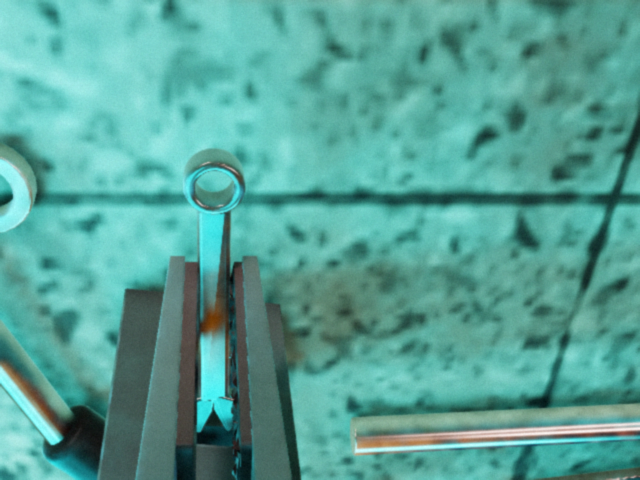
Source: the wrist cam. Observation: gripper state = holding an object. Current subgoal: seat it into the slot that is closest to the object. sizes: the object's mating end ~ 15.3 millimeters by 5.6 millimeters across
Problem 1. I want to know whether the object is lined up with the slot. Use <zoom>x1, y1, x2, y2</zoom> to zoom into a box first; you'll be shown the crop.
<zoom>140, 270, 350, 480</zoom>
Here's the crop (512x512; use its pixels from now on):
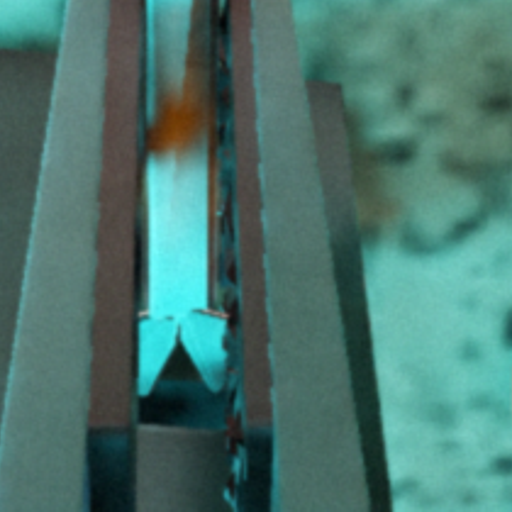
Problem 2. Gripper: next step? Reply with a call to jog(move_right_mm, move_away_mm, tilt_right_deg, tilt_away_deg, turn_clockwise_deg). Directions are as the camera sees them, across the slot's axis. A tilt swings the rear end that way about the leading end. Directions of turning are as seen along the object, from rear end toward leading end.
jog(3.4, -1.1, 9, 0, 1)
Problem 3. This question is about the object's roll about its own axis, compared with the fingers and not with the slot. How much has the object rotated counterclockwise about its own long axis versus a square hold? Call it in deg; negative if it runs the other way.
1
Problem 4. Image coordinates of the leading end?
(179, 380)
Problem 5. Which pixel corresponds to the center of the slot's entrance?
(205, 405)
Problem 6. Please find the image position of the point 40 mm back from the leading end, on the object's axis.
(179, 89)
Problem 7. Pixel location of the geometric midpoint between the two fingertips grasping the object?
(180, 54)
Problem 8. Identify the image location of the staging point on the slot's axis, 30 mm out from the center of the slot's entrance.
(253, 202)
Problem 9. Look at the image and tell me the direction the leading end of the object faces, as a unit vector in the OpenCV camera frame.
[-0.08, 0.84, 0.54]
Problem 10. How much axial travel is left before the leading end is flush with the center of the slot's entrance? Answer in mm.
1.7 mm
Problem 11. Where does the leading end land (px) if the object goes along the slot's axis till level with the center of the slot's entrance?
(176, 391)
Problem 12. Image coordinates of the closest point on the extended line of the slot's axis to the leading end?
(207, 394)
